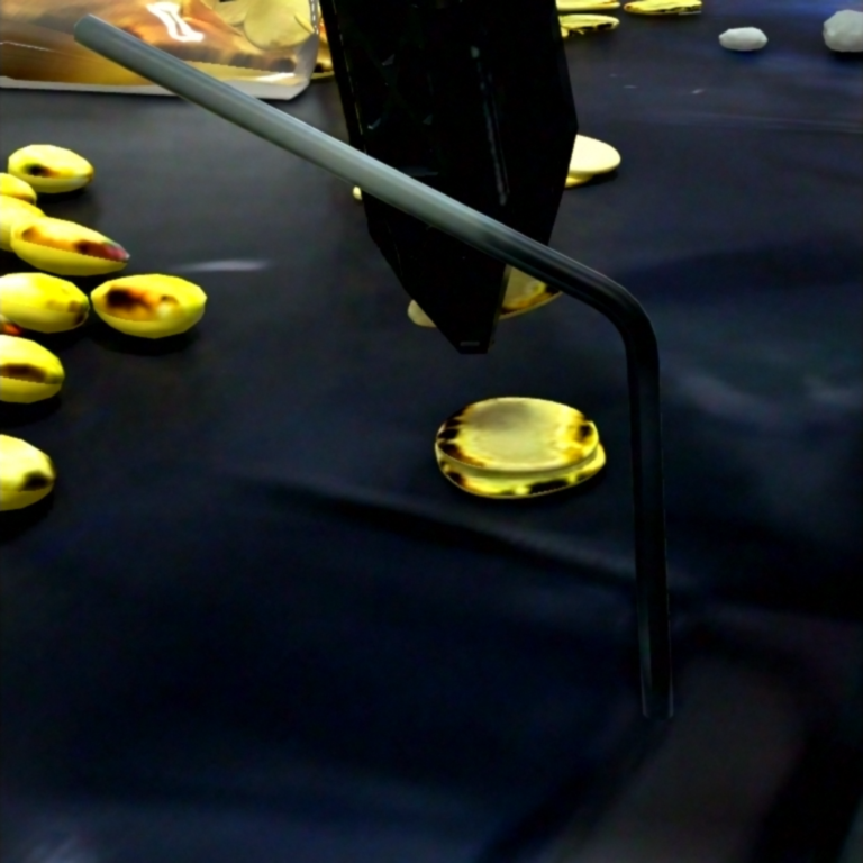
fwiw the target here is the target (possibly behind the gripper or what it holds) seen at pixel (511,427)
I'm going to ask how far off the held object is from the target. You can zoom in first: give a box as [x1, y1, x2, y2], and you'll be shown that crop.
[260, 130, 660, 530]
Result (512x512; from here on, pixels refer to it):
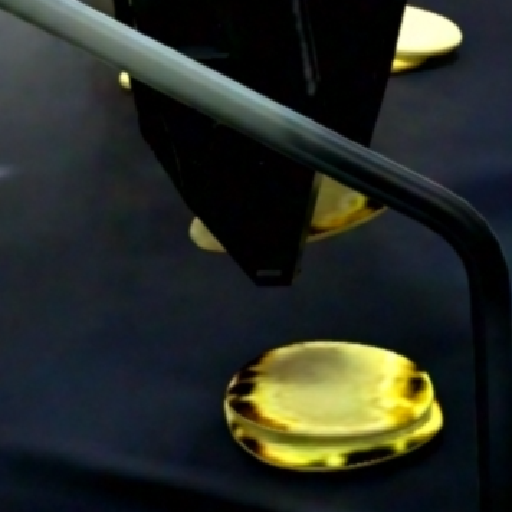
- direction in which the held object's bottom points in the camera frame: [0.22, 0.91, 0.34]
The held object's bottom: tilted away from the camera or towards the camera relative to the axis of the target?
towards
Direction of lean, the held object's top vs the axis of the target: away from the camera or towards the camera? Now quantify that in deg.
away, 3.5 degrees
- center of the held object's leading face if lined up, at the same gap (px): [320, 232]
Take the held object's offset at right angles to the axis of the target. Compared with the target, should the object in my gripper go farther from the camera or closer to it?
It should go closer to the camera.
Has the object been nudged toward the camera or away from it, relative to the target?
Away from it
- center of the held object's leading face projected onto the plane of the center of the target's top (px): [296, 367]
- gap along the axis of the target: 2.50 cm
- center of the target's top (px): [322, 380]
